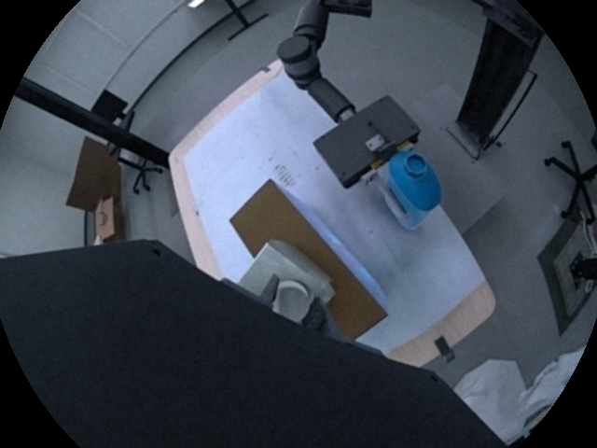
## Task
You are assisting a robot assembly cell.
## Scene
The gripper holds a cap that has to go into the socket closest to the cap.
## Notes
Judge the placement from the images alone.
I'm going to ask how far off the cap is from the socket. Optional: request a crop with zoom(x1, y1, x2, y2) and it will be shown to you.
zoom(240, 240, 340, 340)
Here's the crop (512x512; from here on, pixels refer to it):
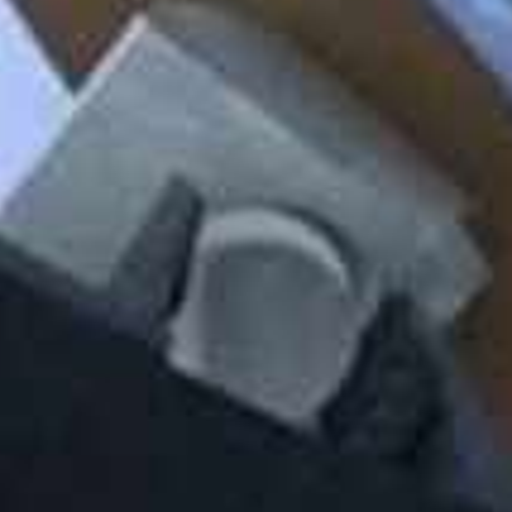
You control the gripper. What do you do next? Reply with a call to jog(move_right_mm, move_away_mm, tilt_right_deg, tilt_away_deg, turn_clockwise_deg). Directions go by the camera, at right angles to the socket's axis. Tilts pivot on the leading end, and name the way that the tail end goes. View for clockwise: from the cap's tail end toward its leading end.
jog(4.0, 3.4, 1, 0, 0)
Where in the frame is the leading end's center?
(254,299)
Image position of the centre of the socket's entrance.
(277,301)
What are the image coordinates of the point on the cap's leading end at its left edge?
(160,300)
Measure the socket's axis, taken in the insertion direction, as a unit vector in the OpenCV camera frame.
[-0.04, -0.02, 1.00]
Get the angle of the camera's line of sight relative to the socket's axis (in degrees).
21 deg
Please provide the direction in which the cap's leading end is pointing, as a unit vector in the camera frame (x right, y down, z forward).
[-0.03, -0.02, 1.00]
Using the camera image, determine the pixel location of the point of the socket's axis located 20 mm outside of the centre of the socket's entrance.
(280,346)
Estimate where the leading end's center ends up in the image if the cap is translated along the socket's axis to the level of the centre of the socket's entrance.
(254,283)
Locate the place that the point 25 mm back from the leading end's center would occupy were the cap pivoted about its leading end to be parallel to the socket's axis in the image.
(254,359)
